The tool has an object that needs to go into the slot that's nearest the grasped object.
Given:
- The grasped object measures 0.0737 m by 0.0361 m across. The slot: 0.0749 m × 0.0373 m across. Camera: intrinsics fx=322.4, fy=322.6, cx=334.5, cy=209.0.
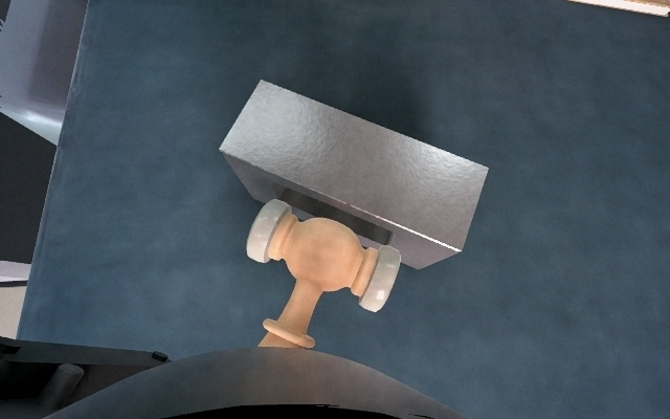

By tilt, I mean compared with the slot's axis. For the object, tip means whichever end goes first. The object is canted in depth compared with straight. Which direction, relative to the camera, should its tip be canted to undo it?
Toward the camera

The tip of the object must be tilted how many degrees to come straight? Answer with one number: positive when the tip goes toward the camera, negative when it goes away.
+3°

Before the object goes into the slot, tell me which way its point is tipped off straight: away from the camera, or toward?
Away

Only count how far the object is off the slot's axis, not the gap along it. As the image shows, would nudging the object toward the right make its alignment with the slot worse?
Yes

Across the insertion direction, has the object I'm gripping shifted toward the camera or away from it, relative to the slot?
It has shifted toward the camera.

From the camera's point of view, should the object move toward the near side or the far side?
Toward the far side.

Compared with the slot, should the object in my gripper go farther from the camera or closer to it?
It should go farther from the camera.
